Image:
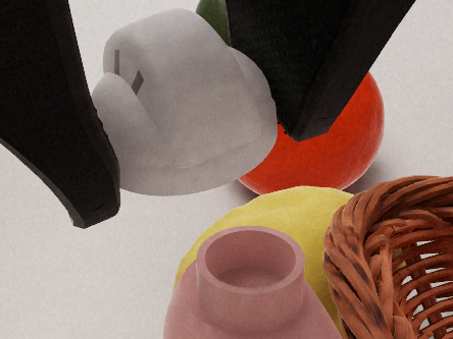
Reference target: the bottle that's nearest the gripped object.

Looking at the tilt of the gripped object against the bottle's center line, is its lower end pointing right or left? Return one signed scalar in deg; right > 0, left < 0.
5

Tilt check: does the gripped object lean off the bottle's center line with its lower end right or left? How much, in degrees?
Right, 5°

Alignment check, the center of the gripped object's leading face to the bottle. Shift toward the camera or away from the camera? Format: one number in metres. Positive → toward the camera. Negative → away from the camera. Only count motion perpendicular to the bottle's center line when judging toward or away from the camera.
-0.003

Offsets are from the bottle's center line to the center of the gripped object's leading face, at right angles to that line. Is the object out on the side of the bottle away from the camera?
No

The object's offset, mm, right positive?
-10 mm

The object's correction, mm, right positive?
10 mm

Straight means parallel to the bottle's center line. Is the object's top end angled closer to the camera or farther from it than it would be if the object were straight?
It's angled closer to the camera.

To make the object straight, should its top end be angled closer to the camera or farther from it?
It should be angled farther from the camera.

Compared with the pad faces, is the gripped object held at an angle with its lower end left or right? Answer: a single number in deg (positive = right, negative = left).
-2

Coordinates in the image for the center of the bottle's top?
[249, 257]

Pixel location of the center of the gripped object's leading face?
[184, 141]

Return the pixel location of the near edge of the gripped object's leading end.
[183, 199]

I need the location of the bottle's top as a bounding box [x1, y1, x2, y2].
[196, 225, 304, 293]

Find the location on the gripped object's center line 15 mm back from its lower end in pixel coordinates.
[168, 52]

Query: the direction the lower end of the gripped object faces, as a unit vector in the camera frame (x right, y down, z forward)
[0.16, 0.74, 0.65]

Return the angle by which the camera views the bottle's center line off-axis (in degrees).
51°

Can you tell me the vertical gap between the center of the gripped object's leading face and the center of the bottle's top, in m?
0.025 m

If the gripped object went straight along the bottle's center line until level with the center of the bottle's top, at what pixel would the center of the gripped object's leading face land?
[192, 268]

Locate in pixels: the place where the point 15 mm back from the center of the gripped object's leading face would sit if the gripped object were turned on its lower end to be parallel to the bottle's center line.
[178, 48]
